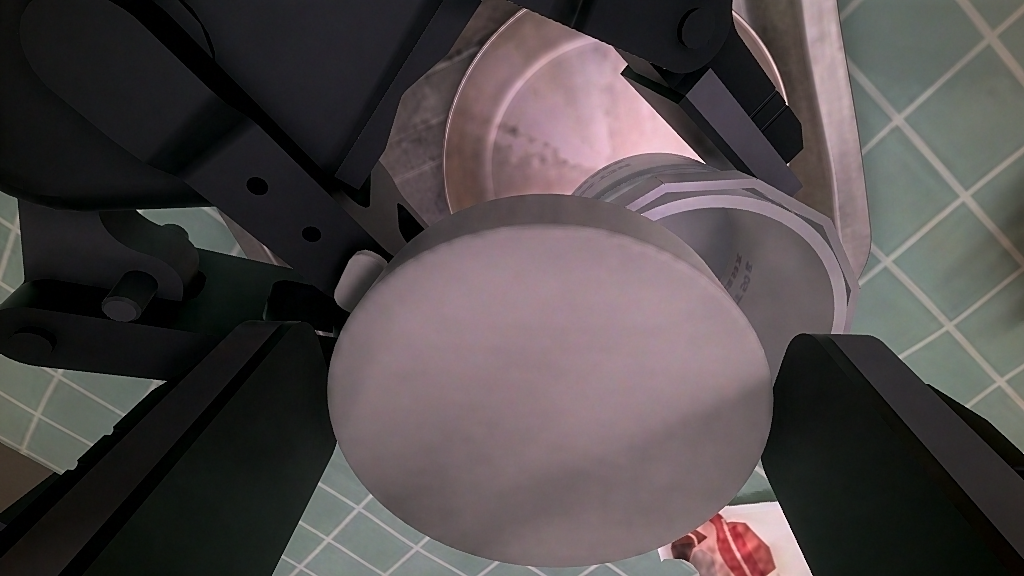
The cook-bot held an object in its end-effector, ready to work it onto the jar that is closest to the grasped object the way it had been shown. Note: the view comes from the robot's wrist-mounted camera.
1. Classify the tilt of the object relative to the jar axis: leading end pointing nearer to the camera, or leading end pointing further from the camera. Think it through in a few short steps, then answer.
If it were straight, the object would be seen about 33° from end-on
It's seen about 37° from end-on
Its rear end leans 37 - 33 = 4° further from the camera, so its leading end points nearer to the camera
=> nearer

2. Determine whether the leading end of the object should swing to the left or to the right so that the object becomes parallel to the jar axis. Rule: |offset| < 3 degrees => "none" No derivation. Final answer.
none

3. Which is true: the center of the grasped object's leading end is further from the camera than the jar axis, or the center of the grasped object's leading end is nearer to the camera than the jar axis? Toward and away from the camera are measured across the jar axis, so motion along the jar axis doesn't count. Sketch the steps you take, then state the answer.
Leading end at (530, 368), jar at (697, 334)
Gap along the axis ≈ 13.0 mm
Pushed straight on, it lands at (533, 326)
Its miss has a component of 46.6 px nearer to the camera
Scale that way ≈ 5.33 px/mm
Offset = 46.6 / 5.33 = 8.7 mm
=> nearer
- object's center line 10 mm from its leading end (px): (528, 418)
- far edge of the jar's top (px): (719, 442)
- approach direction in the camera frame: [0.08, -0.39, 0.92]
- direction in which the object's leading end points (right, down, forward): [0.07, -0.45, 0.89]
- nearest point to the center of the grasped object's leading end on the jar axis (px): (725, 379)
